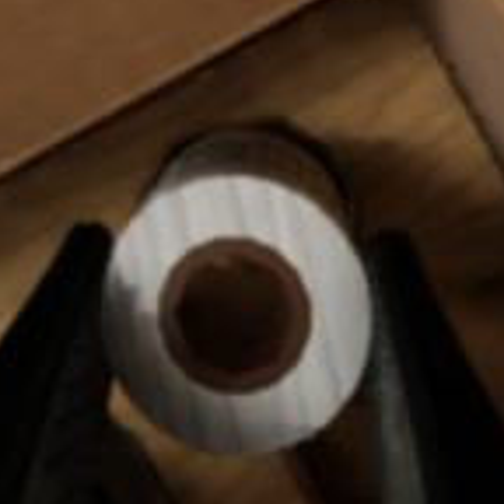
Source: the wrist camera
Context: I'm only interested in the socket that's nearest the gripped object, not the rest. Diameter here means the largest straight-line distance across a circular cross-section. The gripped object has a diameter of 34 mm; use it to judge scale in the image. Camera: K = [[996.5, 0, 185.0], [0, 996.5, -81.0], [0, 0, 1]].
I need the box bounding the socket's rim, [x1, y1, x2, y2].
[138, 116, 360, 340]
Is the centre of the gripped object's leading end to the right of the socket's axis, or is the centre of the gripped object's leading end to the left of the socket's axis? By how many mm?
0.4 mm left
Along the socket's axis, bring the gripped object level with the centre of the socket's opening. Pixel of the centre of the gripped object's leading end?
[246, 226]
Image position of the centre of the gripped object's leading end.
[245, 232]
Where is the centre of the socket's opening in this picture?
[248, 228]
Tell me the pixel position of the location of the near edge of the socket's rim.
[259, 115]
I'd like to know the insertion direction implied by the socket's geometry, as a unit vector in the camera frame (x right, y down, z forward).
[0.09, 0.02, 1.00]
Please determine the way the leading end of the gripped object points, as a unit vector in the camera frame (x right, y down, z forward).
[0.09, 0.09, 0.99]
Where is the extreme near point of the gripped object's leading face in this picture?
[255, 131]
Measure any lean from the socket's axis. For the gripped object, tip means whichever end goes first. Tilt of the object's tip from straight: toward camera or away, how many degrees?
Away, 4°
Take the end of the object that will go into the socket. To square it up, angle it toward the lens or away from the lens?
Toward the lens
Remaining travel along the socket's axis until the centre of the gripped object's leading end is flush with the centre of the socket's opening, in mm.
3.8 mm
